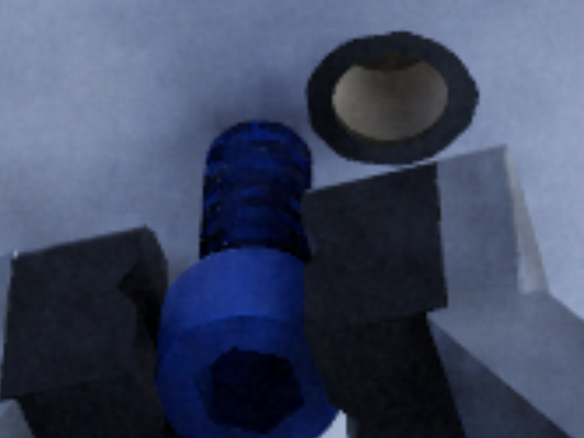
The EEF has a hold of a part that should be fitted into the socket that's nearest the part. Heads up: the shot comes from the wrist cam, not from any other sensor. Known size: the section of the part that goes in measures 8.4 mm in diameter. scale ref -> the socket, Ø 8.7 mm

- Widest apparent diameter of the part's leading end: 108 px
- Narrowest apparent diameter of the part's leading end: 89 px
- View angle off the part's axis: 34°
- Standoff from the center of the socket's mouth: 3 mm
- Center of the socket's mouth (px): [390, 101]
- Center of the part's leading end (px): [259, 161]
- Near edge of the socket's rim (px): [390, 53]
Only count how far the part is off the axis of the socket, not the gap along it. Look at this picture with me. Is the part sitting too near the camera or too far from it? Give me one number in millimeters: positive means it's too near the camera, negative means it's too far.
-3 mm
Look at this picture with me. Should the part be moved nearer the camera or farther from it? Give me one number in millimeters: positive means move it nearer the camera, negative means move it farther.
+3 mm
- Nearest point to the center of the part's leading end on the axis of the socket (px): [392, 122]
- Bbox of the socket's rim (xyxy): [332, 54, 448, 147]
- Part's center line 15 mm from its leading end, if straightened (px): [258, 288]
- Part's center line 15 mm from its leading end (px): [249, 277]
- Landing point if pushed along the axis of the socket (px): [259, 140]
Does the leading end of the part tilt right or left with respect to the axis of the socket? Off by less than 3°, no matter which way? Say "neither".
neither
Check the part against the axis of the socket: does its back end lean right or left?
Left
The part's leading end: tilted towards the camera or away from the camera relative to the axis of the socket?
Away
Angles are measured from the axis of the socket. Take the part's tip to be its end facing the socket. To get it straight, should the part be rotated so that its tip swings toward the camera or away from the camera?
Toward the camera
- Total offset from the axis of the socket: 11 mm
